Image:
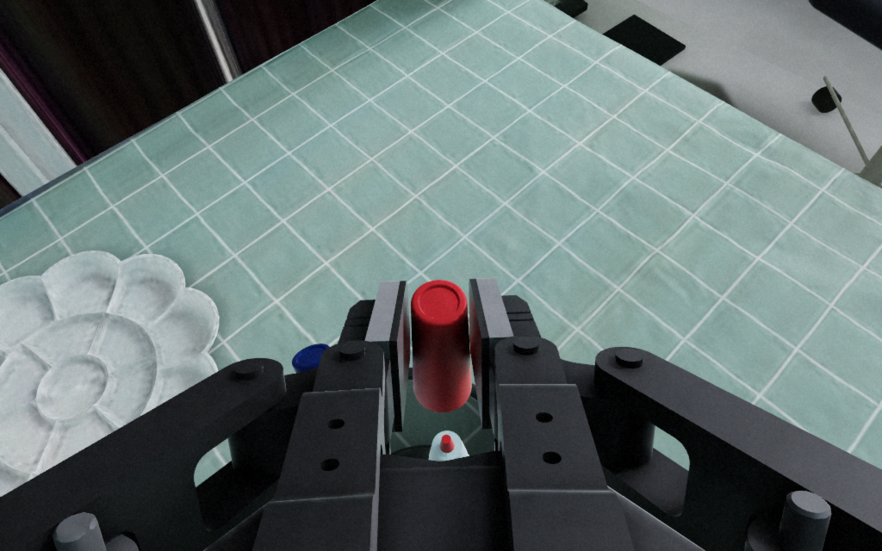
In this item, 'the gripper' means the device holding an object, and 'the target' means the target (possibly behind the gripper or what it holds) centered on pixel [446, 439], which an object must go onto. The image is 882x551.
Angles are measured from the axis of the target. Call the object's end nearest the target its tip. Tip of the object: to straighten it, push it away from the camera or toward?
Away

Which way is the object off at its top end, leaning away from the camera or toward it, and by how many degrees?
Away from the camera, 4°

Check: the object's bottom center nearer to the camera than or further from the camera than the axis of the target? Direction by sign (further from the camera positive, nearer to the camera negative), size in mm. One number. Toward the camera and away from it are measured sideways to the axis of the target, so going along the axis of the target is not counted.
+8.3

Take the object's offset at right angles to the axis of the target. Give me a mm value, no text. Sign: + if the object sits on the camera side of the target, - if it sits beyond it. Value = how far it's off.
-8.3

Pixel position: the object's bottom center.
(442, 385)

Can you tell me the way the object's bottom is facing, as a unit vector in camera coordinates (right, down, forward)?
[0.02, 0.60, 0.80]

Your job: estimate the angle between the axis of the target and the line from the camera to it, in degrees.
18 deg

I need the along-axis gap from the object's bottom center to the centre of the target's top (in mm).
23.9 mm

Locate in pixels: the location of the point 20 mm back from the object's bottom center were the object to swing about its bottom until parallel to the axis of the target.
(439, 356)

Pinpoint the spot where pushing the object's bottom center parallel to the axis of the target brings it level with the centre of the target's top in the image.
(445, 413)
